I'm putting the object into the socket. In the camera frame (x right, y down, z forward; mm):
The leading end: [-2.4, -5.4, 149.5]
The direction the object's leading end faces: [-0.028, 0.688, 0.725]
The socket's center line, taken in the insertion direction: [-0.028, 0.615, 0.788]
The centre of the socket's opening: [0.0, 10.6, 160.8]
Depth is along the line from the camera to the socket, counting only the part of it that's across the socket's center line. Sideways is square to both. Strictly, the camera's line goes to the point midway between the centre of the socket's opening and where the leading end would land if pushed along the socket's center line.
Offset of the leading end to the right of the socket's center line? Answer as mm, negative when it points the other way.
-3.1

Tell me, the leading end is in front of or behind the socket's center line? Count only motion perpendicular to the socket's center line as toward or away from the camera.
Behind

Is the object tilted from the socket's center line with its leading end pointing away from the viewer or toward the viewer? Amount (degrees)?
Toward, 6°
